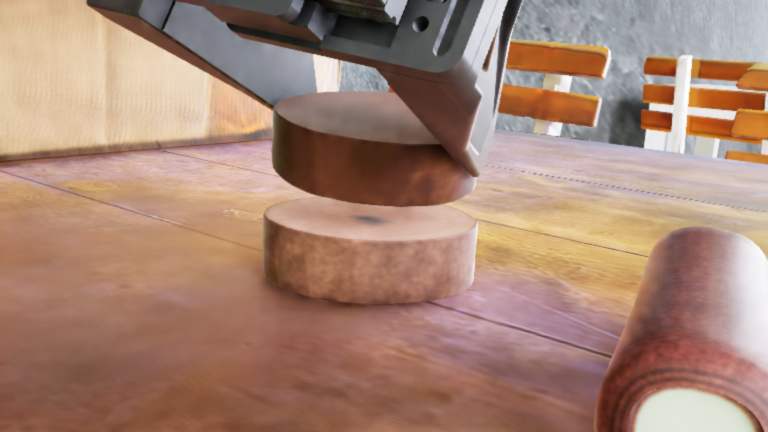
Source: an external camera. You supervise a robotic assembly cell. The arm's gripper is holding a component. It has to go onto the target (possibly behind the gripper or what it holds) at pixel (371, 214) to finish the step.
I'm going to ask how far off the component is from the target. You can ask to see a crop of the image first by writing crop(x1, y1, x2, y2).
crop(180, 20, 530, 370)
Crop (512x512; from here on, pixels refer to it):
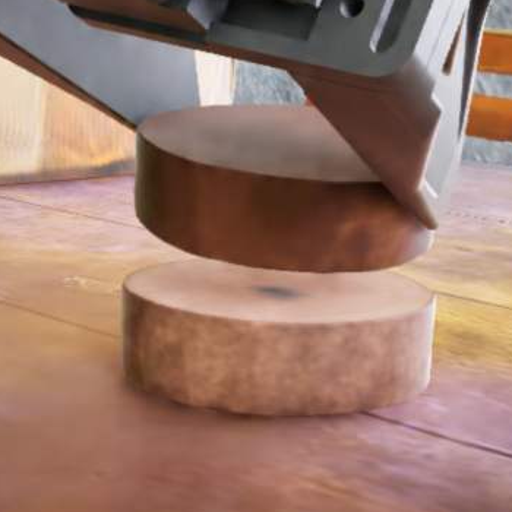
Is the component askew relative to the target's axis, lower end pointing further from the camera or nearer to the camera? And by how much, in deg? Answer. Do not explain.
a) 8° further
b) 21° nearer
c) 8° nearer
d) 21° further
a
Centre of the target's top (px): (280, 285)
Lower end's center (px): (286, 219)
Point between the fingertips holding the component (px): (303, 163)
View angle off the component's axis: 72°
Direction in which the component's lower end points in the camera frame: [-0.10, 0.93, 0.36]
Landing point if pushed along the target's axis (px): (282, 284)
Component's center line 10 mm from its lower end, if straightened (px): (289, 174)
